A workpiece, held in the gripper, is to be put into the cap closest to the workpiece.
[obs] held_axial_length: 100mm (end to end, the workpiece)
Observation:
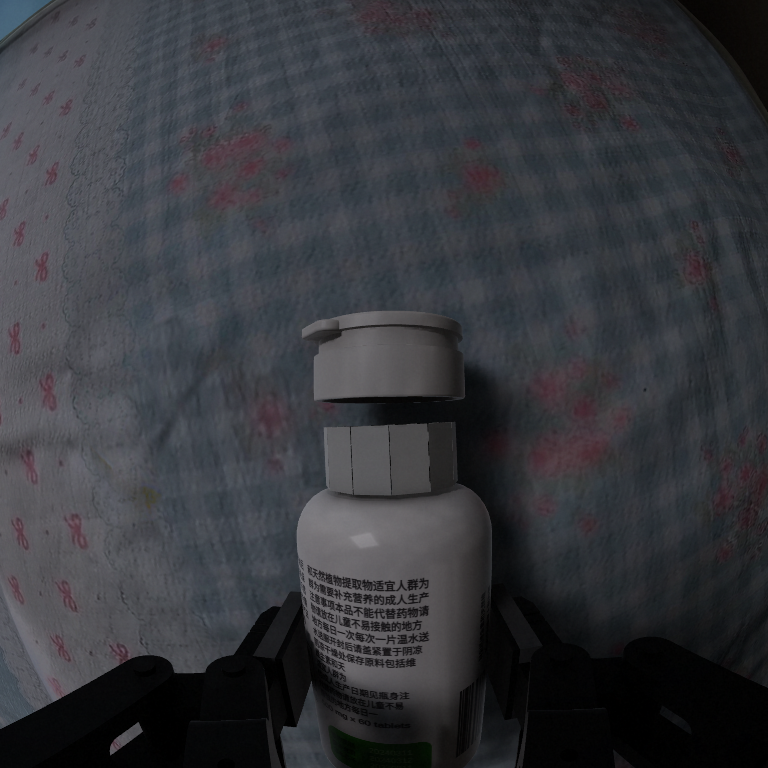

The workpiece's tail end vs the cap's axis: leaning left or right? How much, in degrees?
Right, 1 deg
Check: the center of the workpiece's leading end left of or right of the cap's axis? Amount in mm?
0 mm
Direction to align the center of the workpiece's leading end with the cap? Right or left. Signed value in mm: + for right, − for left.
0
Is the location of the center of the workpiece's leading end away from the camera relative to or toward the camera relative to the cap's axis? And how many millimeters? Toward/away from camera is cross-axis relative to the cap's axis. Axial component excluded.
Unclear from this view: somewhere between 11 mm toward and 11 mm away. A closer look or another angle would help.
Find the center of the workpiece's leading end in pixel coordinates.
(389, 424)
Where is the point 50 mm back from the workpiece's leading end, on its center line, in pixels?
(396, 611)
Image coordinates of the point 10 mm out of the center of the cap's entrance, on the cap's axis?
(390, 440)
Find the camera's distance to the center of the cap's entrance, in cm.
10.0 cm
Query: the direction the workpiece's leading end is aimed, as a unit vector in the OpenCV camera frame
[-0.04, -0.99, 0.10]
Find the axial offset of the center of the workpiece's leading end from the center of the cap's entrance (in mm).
6 mm
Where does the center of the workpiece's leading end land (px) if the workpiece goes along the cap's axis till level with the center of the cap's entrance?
(389, 400)
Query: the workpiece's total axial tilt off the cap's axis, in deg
1 deg
